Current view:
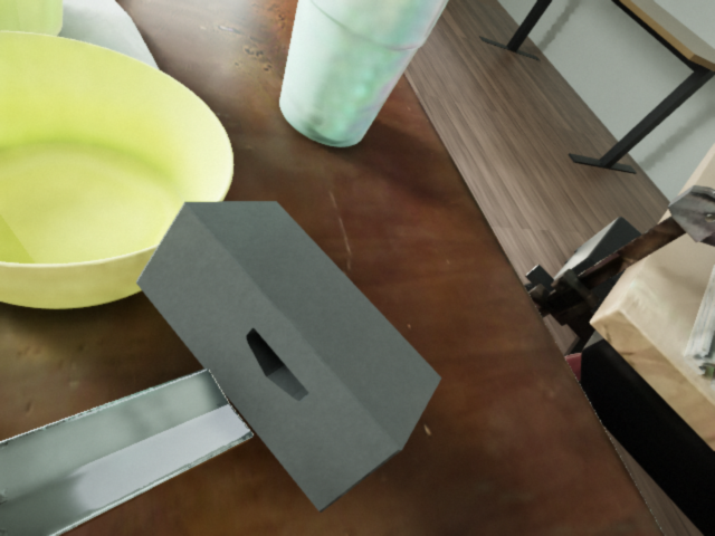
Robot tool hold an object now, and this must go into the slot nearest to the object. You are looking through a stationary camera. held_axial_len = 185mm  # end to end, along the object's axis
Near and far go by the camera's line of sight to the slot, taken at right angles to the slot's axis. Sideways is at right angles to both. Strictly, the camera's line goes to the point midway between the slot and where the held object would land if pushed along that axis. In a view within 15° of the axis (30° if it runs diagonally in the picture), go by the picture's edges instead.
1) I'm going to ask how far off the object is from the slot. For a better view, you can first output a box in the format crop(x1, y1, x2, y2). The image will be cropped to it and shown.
crop(0, 126, 410, 536)
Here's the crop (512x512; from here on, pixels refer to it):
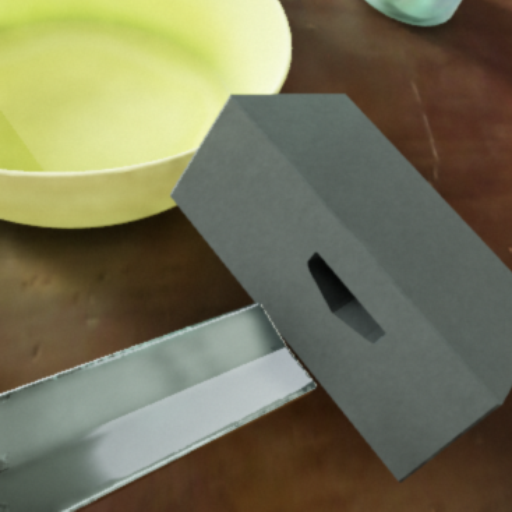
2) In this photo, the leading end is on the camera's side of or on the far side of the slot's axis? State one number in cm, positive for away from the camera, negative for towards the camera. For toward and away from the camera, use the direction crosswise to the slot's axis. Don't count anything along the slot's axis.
+0.25
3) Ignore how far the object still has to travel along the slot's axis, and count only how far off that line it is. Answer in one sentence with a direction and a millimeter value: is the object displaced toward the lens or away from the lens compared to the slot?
It is displaced 2.5 mm away from the lens.
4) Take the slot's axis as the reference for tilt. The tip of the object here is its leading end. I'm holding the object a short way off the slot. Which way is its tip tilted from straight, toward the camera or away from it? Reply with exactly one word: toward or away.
away
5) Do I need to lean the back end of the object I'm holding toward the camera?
No.
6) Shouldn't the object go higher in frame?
Yes
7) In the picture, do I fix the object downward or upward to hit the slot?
Fix it upward in the picture.
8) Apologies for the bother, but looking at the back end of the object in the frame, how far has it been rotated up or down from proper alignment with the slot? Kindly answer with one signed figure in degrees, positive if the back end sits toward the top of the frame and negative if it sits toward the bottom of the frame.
+7°
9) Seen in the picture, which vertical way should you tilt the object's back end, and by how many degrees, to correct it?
Down, 7°
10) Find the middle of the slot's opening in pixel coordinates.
(341, 302)
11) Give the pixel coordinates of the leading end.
(286, 346)
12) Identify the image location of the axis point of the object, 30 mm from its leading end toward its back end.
(124, 416)
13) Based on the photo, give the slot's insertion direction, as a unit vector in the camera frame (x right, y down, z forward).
[0.40, -0.15, 0.90]
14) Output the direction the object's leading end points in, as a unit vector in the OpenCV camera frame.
[0.35, 0.03, 0.94]
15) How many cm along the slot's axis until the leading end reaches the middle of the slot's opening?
1.47 cm
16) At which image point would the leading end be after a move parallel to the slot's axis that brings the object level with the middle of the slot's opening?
(336, 313)
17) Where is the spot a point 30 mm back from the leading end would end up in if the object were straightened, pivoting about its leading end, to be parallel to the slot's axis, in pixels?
(117, 456)
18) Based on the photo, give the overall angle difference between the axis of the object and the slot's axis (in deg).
11 degrees
